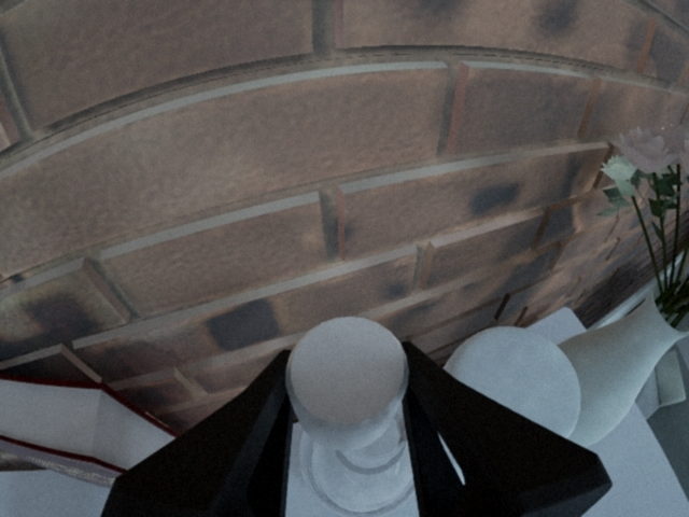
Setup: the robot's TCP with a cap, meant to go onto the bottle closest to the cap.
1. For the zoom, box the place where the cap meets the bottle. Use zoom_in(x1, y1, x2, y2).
zoom_in(240, 280, 470, 510)
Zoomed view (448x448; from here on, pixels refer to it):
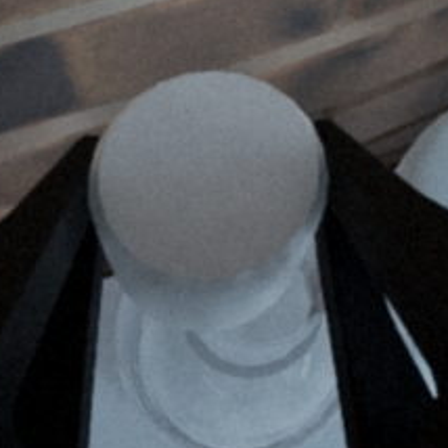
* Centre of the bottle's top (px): [258, 280]
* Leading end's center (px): [206, 233]
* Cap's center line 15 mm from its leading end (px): [207, 205]
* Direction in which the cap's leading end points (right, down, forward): [0.00, 0.67, 0.74]
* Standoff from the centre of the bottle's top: 29 mm
